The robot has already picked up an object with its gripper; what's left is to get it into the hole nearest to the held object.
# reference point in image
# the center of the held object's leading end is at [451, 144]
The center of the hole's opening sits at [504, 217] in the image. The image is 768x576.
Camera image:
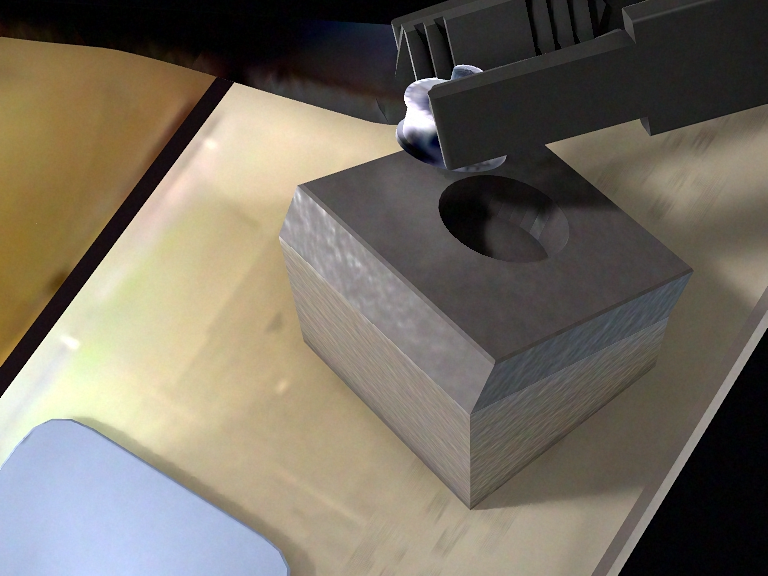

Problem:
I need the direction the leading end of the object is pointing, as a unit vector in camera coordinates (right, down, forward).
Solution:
[-0.26, 0.83, 0.49]
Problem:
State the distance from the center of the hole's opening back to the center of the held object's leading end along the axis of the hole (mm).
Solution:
6.3 mm
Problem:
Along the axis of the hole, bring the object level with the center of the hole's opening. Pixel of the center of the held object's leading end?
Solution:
[440, 169]
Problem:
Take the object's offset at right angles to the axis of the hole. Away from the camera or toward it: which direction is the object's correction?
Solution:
Toward the camera.
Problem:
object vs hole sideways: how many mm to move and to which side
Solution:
15.3 mm, right
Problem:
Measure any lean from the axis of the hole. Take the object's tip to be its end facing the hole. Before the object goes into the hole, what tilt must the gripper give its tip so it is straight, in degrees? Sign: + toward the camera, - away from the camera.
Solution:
-7°
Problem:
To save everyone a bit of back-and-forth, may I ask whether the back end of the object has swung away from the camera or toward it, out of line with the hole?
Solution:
Away
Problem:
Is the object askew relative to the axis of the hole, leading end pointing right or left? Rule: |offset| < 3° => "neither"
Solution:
right
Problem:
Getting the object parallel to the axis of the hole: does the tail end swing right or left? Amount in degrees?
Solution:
right, 5°
